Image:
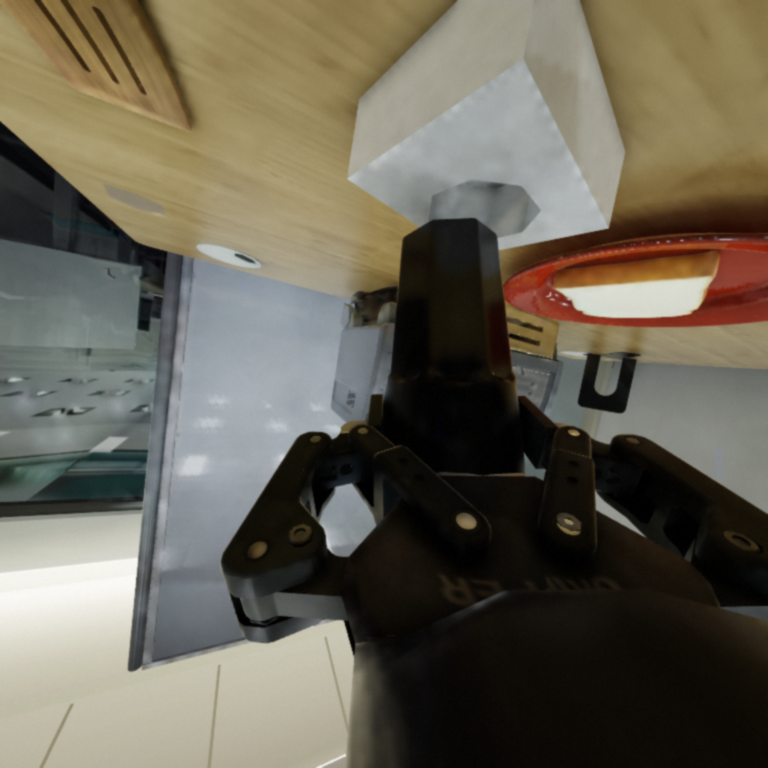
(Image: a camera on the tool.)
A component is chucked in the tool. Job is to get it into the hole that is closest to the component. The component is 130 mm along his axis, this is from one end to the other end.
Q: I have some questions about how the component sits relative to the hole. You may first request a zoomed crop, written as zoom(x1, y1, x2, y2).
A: zoom(250, 80, 670, 500)
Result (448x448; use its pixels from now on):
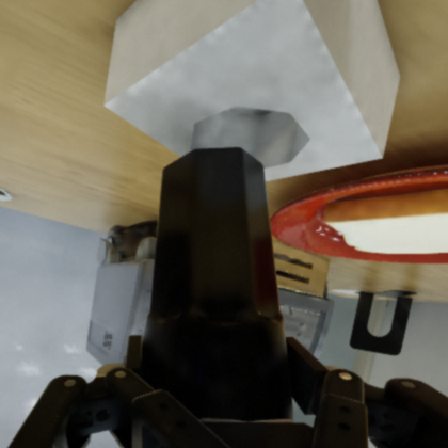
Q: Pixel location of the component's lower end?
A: (209, 176)
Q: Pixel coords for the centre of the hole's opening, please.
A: (244, 144)
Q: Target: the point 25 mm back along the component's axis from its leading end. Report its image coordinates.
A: (209, 222)
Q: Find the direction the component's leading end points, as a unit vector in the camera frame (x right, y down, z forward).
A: [0.01, -1.00, 0.06]
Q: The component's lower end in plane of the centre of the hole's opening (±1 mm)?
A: No
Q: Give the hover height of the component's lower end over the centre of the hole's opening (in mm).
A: 17.4
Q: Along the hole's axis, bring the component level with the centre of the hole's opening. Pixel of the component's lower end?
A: (215, 142)
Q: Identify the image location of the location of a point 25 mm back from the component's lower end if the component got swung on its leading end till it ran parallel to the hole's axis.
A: (201, 223)
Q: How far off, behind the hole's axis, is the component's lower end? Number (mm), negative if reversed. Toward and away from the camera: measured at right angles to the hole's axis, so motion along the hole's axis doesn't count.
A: +0.5
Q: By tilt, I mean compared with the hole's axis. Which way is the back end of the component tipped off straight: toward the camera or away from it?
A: The back end is tipped toward the camera.
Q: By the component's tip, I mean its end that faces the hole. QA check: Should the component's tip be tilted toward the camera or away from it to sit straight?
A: The tip should be tilted 5.5° toward the camera.
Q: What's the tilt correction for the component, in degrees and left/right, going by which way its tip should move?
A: 10.3° right
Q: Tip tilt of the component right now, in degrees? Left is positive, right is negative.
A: +10.3°
